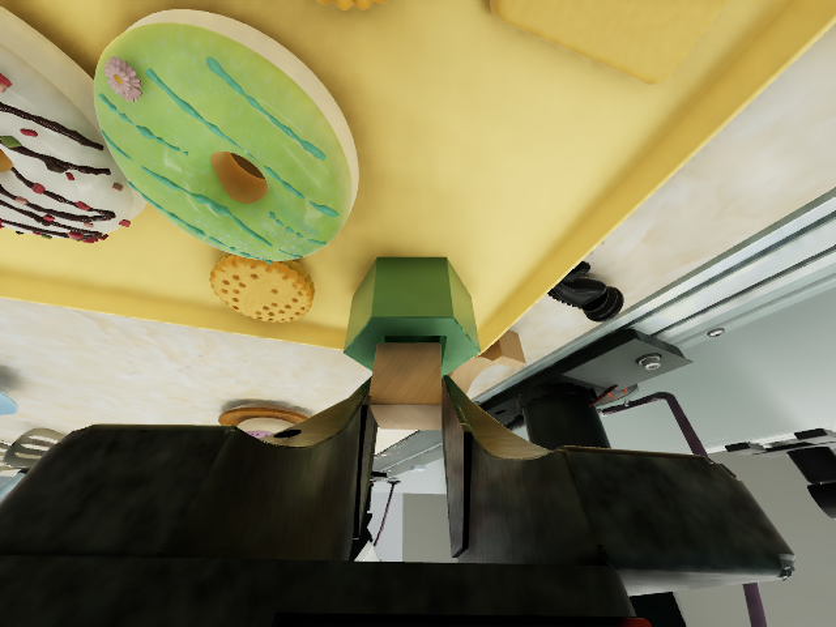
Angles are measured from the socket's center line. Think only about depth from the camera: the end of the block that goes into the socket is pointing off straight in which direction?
Away from the camera

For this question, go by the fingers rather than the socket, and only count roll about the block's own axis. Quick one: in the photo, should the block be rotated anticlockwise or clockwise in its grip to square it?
It should be rotated clockwise in its grip.

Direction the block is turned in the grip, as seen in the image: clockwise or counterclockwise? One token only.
counterclockwise

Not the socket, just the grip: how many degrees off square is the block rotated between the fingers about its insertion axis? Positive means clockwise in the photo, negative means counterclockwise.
-5°

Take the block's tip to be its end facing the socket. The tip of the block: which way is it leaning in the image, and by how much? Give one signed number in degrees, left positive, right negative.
-3°

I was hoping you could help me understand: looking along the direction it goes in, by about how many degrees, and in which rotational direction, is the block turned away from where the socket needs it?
5° counterclockwise

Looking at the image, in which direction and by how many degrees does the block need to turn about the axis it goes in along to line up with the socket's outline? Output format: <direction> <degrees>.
clockwise 5

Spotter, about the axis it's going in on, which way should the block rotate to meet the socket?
Clockwise
